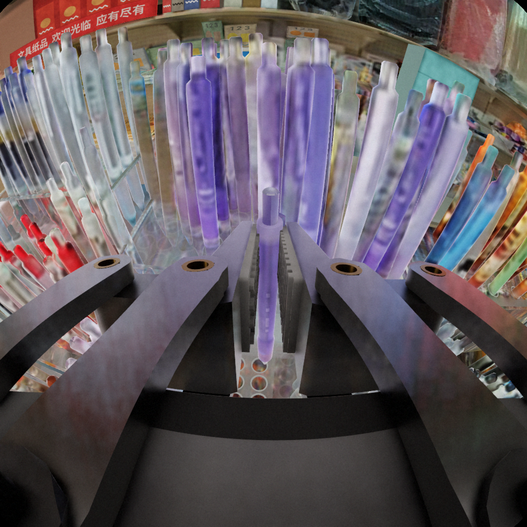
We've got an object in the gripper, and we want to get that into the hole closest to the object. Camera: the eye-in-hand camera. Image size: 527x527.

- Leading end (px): [264, 363]
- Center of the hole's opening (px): [259, 365]
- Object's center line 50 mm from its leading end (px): [265, 333]
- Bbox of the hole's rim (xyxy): [252, 358, 266, 372]
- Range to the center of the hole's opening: 20.6 cm
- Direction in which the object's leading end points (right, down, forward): [-0.01, 0.71, 0.70]

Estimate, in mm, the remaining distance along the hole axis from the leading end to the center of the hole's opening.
Hard to tell at this size: about 0 to 22 mm. A closer look would settle it.
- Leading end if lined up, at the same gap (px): [259, 363]
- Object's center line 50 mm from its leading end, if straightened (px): [270, 342]
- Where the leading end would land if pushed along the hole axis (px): [264, 365]

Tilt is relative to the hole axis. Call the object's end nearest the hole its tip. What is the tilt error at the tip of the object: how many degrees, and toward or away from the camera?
6° toward the camera

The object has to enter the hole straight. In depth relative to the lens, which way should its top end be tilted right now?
Toward the lens

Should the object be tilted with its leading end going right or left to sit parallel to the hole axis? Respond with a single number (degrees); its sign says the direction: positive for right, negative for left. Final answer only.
-4

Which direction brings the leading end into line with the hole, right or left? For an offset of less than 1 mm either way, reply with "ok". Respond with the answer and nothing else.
Left

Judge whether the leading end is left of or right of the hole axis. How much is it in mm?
Right, 4 mm
